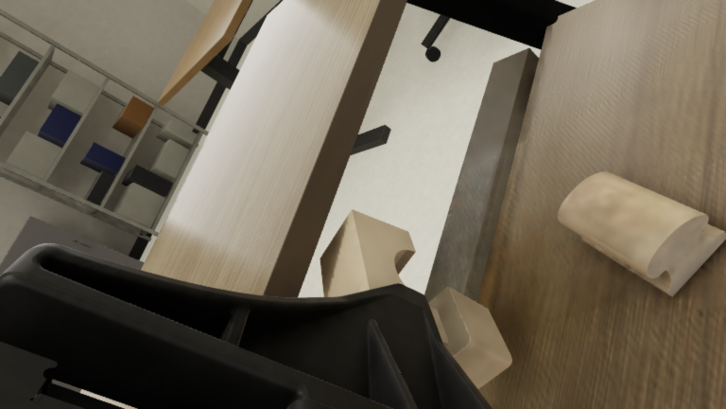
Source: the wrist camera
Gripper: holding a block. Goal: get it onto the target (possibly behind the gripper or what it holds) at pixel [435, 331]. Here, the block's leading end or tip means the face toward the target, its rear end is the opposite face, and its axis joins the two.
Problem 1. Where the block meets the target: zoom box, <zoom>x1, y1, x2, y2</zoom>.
<zoom>260, 149, 520, 409</zoom>
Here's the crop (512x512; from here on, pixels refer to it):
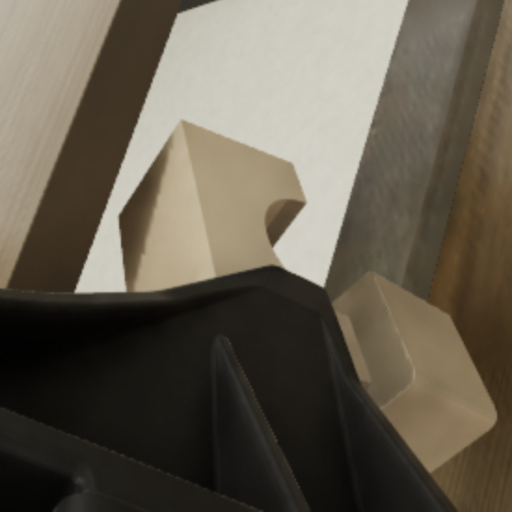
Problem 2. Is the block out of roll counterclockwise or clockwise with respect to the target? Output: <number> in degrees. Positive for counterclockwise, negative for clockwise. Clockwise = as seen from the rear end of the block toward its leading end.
0
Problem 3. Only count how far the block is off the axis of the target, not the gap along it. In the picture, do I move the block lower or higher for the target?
Move it lower in the picture.
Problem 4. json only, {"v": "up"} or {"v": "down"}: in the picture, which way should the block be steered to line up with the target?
{"v": "down"}
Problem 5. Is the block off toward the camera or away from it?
toward
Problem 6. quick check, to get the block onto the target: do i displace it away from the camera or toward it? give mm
away from the camera, 3.0 mm
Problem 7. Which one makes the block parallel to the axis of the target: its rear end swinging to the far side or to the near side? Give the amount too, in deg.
Near side, 9 degrees
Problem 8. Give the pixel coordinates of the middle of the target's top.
x=345, y=359
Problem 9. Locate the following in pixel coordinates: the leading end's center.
x=288, y=307
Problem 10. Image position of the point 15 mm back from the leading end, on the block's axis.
x=225, y=287
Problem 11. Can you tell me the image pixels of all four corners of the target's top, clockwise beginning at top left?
x=283, y=342, x=370, y=267, x=419, y=378, x=319, y=457
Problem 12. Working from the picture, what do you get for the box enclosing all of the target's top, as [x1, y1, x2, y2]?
[283, 267, 419, 457]
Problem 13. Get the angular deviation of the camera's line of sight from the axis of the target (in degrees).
46 degrees
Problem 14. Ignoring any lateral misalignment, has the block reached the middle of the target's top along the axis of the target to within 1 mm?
No
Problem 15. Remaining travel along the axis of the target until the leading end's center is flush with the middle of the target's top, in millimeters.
23.2 mm
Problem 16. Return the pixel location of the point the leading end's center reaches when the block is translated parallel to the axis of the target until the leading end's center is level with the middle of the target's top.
x=363, y=345
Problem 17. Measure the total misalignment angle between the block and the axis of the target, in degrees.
12 degrees
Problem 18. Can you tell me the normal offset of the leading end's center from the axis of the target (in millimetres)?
5.3 mm
